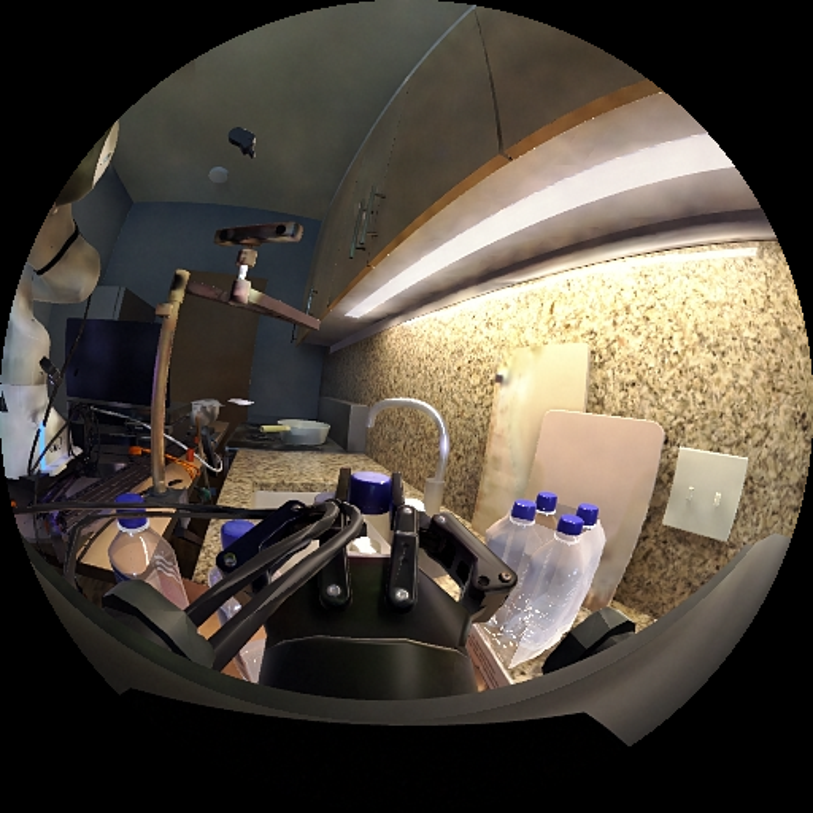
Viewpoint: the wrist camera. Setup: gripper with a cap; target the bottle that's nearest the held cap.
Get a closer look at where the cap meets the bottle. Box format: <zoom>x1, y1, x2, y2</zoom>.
<zoom>260, 430, 420, 590</zoom>
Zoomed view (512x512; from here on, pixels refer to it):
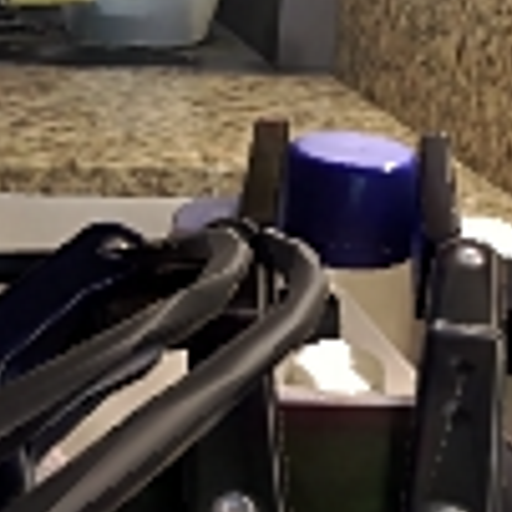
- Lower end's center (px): x=345, y=245
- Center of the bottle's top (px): x=335, y=365
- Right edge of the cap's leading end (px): x=415, y=251
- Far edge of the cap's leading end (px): x=347, y=222
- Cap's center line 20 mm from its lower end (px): x=353, y=155
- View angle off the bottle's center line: 59°
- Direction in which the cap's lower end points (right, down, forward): [-0.11, 0.99, -0.01]
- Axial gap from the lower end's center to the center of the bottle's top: 37 mm
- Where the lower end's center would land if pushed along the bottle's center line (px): x=333, y=390
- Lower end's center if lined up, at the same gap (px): x=347, y=225
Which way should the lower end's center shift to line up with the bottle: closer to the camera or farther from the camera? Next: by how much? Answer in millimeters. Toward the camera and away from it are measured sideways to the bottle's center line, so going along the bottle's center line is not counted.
Can't tell exactly from this view: probably between 3 mm farther and 14 mm farther. A closer look or another angle would help.
